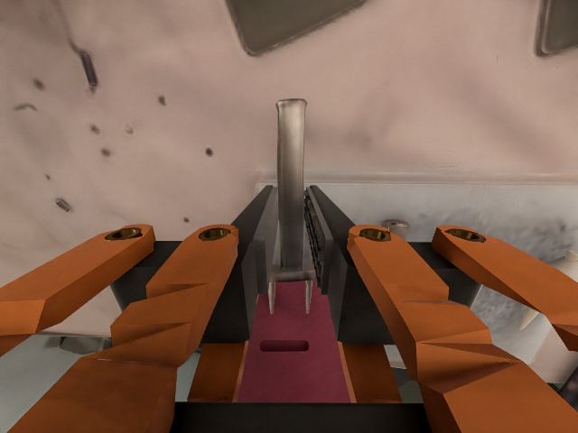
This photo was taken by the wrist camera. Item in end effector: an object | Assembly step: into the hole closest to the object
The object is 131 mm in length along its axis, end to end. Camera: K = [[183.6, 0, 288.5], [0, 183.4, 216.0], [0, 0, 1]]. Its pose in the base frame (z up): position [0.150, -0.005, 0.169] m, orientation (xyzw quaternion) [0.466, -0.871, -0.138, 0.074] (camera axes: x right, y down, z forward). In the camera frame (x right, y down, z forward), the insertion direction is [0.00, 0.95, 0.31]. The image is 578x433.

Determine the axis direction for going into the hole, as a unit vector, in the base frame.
[-0.83, 0.56, 0.00]
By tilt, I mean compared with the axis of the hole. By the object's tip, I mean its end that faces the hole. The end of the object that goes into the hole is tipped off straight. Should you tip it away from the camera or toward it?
away
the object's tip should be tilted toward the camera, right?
no
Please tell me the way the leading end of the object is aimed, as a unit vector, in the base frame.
[-0.83, 0.55, 0.12]
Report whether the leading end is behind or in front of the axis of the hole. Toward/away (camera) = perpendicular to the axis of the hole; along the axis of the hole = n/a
Behind
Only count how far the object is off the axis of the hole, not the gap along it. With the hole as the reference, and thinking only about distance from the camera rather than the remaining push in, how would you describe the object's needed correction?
Closer to the camera
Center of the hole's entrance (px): [284, 345]
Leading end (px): [289, 313]
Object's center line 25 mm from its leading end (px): [289, 279]
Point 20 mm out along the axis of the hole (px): [284, 320]
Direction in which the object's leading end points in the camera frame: [0.00, 0.98, 0.19]
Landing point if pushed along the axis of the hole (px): [289, 324]
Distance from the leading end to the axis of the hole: 15.7 mm
